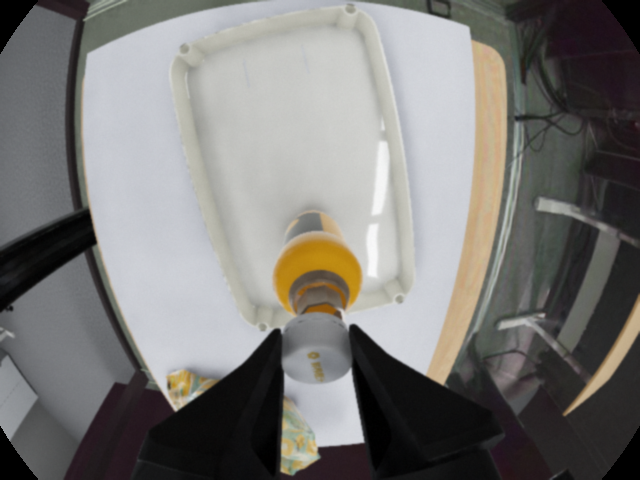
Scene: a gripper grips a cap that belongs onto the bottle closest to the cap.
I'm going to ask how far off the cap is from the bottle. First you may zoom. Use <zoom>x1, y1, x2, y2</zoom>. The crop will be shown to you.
<zoom>270, 270, 380, 380</zoom>
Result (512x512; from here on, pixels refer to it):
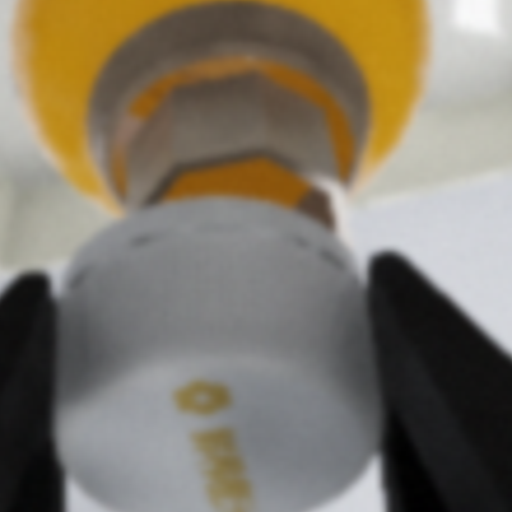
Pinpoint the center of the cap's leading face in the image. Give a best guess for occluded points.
x=211, y=303
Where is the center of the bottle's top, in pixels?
x=241, y=241
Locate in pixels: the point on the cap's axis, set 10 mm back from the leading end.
x=216, y=380
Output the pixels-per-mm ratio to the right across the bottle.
9.1
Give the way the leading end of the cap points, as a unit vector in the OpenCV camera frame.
[-0.05, -0.46, 0.88]
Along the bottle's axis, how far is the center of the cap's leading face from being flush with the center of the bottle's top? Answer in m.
0.012 m
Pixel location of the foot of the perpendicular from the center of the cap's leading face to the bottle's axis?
x=249, y=313
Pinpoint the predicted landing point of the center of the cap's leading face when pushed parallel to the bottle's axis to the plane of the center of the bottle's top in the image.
x=207, y=231
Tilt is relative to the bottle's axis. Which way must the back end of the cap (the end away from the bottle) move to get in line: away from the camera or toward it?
Toward it
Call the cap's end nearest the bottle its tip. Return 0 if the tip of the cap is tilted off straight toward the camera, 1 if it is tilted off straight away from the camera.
0
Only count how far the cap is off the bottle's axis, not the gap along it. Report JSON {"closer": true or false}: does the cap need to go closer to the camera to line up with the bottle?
{"closer": false}
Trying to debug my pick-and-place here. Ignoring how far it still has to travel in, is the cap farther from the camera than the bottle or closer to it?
Closer
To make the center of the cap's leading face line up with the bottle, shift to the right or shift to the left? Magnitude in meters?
0.004 m right
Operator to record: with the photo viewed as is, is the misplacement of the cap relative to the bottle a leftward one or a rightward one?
Leftward
